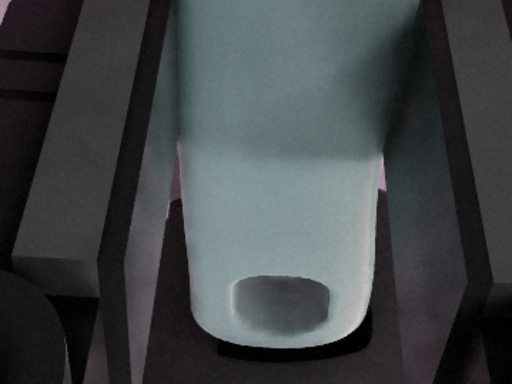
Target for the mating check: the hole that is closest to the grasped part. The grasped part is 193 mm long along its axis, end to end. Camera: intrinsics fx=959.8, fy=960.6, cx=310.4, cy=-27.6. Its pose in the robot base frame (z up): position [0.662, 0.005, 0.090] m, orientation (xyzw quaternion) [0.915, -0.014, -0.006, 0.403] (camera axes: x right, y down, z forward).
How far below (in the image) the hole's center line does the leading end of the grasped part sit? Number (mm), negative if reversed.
0.5

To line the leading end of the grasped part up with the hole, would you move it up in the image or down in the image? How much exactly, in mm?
0.5 mm up

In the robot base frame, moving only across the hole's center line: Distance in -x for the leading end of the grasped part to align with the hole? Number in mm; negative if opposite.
-0.5

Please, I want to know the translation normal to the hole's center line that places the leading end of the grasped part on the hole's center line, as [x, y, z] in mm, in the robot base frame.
[0.5, 0.1, -0.4]

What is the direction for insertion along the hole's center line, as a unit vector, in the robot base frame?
[0.00, -0.98, -0.21]

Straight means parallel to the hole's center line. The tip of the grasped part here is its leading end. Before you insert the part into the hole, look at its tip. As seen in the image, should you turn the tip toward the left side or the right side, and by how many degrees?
The right side, 3 degrees

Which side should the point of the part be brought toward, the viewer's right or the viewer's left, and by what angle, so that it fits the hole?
The viewer's right, 3°

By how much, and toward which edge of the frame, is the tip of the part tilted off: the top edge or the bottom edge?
12° toward the bottom edge
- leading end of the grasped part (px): (281, 321)
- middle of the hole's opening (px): (287, 327)
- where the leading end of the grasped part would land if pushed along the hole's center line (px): (284, 330)
